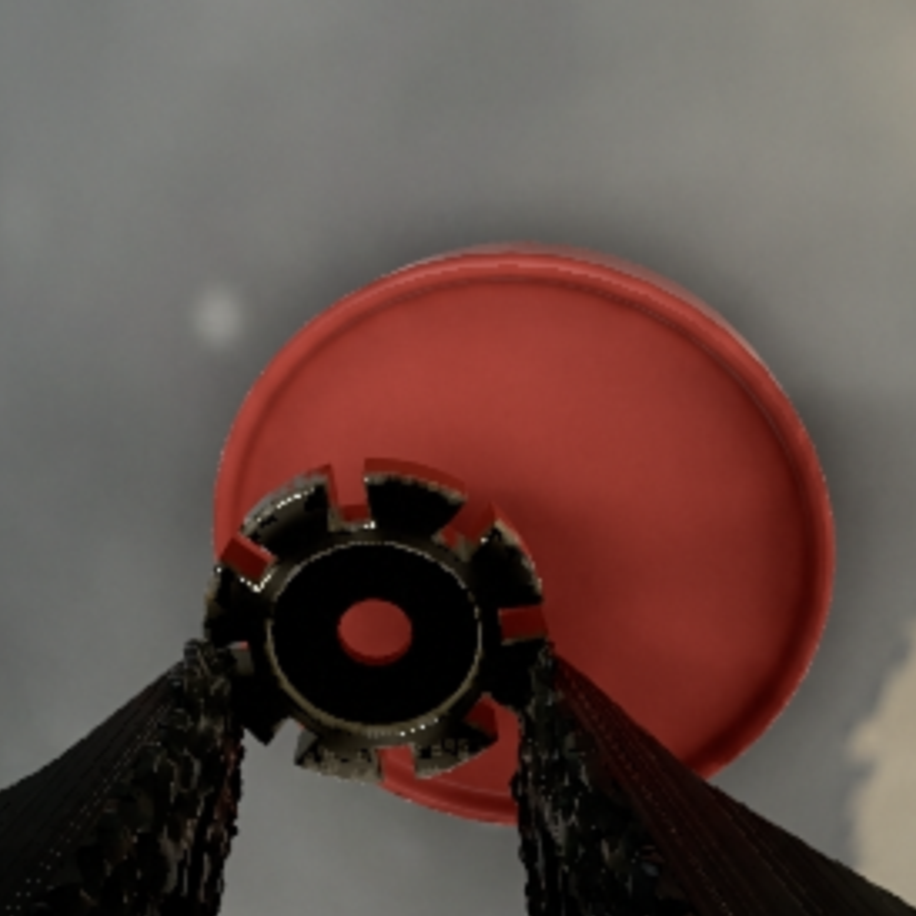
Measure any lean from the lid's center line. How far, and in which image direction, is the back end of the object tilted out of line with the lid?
12° to the right
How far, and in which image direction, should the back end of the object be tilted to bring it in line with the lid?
12° to the left
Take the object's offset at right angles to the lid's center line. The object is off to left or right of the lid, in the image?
Left
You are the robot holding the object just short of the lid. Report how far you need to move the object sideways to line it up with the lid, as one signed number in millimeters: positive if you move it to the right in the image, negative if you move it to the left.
+13.8 mm
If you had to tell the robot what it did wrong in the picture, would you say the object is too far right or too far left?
I'd say it's too far left.
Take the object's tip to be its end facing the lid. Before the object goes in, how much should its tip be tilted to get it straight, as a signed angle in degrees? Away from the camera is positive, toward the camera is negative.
-9°
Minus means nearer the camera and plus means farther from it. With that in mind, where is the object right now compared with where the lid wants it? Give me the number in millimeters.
-3.9 mm
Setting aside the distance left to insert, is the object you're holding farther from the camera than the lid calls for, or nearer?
Nearer
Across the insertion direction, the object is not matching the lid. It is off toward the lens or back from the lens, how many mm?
Toward the lens, 3.9 mm.
